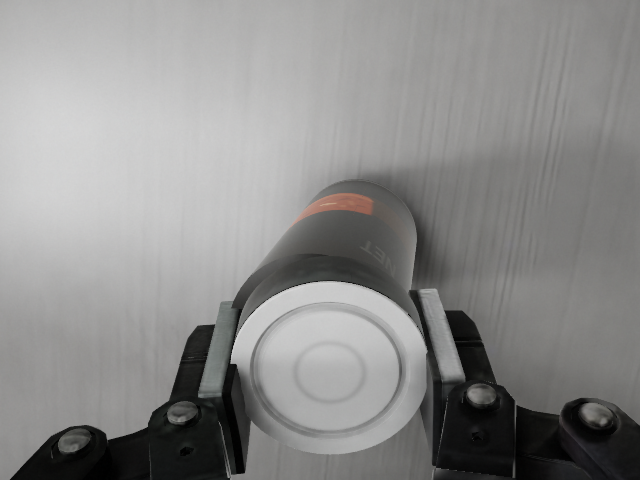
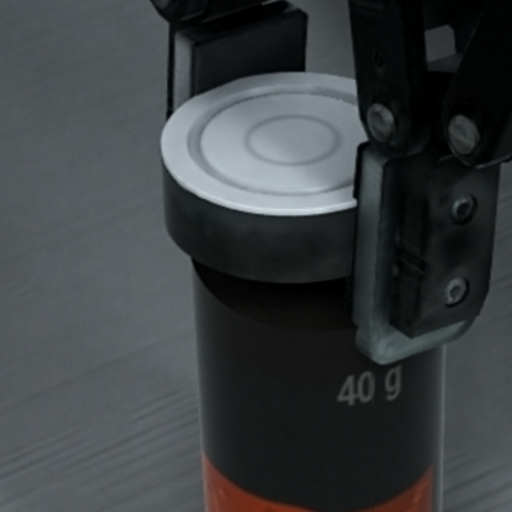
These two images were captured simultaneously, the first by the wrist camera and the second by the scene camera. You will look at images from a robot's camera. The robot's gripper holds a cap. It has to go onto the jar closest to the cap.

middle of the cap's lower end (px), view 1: x=329, y=341
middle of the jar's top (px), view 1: x=313, y=339
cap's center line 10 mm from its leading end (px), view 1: x=329, y=365
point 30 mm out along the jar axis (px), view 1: x=287, y=405
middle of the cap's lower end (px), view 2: x=293, y=210
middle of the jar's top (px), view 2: x=318, y=238
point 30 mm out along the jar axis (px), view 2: x=314, y=92
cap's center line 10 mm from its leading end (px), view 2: x=292, y=155
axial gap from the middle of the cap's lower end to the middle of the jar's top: 3.8 mm
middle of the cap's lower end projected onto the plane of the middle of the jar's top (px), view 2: x=294, y=227
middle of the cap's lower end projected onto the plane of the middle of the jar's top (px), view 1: x=332, y=334
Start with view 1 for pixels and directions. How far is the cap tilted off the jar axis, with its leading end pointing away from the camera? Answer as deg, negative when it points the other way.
-3
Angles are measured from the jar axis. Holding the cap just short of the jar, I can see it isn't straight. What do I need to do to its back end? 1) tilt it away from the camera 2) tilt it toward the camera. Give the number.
2
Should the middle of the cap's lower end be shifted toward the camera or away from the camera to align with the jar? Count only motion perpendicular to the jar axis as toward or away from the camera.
away
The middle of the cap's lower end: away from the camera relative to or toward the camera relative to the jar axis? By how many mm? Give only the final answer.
toward, 2.9 mm
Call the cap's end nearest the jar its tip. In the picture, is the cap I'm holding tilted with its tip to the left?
Yes
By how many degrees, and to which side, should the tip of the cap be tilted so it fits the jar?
10° to the right
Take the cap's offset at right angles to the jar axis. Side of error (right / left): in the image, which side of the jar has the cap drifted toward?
Right
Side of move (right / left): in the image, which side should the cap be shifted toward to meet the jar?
Left
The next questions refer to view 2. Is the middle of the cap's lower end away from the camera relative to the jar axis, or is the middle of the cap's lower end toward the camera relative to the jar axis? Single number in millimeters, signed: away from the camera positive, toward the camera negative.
2.5
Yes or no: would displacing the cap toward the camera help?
Yes
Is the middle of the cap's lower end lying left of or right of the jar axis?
left
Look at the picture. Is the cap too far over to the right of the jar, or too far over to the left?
left
